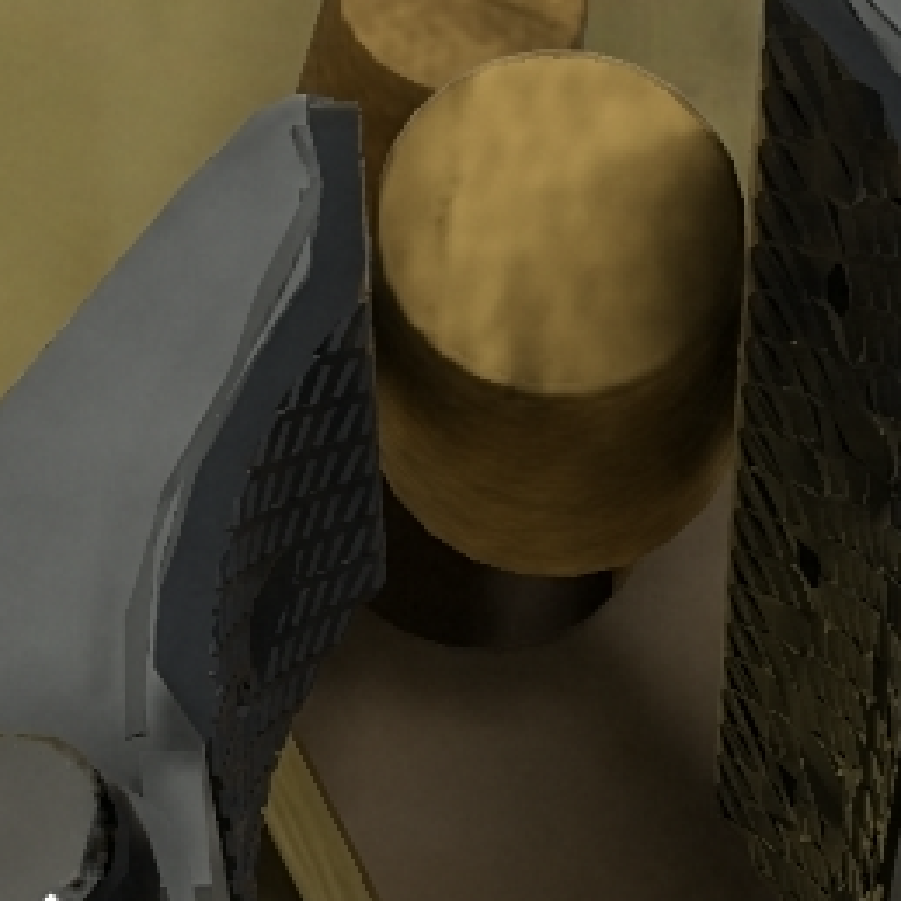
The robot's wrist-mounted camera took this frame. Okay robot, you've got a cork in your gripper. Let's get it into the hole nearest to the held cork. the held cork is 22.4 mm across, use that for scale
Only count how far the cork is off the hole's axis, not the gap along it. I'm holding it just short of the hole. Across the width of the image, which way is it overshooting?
To the right.
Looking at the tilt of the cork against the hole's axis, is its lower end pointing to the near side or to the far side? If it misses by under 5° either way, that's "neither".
Far side
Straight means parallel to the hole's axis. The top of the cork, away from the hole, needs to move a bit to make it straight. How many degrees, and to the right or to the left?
5° to the right
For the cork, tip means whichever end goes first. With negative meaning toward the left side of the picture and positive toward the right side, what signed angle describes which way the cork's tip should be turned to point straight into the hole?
-5°
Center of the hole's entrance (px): (479,468)
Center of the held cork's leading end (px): (554,389)
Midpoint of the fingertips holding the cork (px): (556,134)
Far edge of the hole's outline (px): (538,311)
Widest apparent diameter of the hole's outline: 369 px
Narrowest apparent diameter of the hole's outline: 346 px
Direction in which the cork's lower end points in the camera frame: [0.01, 0.35, 0.94]
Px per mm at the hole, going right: 15.7
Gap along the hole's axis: 14.8 mm
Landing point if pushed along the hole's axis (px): (521,473)
